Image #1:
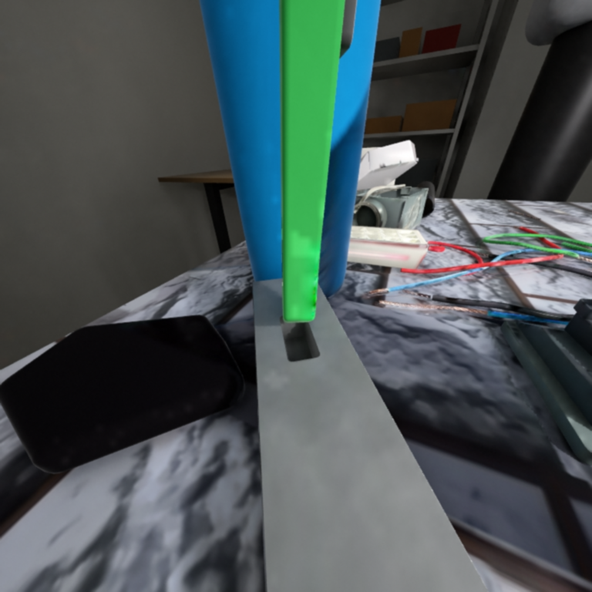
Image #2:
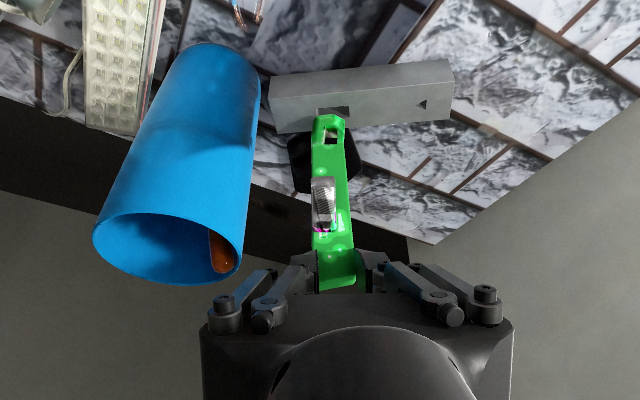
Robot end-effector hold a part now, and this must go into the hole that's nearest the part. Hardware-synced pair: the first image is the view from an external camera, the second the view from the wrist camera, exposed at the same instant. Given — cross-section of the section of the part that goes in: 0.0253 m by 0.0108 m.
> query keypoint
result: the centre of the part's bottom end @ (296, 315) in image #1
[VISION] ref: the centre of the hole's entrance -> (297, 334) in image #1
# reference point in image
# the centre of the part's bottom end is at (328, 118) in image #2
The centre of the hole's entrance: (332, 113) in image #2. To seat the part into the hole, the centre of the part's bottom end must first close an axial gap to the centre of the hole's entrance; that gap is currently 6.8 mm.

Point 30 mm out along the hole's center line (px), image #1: (295, 267)
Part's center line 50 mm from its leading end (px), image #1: (301, 173)
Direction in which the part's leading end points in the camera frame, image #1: [-0.03, 0.83, 0.55]
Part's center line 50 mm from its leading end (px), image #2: (328, 161)
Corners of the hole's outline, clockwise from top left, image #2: (315, 108), (348, 105), (349, 117), (317, 120)
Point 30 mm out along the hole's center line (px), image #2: (333, 138)
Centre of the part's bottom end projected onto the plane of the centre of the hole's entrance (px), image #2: (328, 113)
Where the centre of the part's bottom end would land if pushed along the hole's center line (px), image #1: (296, 328)

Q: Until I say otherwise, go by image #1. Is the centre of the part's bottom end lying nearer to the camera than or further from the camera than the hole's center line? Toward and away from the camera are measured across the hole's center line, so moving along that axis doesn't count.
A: Further

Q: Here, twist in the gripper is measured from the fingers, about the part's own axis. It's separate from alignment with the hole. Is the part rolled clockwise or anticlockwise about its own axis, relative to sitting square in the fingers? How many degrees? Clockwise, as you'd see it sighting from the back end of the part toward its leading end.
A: Anticlockwise, 0.3°

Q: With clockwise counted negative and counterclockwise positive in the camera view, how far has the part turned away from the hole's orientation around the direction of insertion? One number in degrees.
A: -6.5°

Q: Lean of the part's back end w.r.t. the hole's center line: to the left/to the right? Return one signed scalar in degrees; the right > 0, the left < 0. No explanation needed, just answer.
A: 3.5
